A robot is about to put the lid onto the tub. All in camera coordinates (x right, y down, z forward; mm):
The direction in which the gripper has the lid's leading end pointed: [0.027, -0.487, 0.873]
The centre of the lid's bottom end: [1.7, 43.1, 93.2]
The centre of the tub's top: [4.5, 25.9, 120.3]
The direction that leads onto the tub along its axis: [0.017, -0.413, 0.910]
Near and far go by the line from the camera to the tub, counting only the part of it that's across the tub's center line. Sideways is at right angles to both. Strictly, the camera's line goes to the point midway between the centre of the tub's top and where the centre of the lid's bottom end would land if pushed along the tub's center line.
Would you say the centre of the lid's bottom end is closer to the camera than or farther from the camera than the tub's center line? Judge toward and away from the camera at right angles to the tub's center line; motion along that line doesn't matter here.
farther
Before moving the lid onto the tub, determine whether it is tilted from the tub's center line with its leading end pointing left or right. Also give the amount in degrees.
1° right
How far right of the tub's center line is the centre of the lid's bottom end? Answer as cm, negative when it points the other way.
-0.24
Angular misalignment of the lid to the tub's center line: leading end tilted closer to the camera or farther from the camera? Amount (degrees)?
5° closer
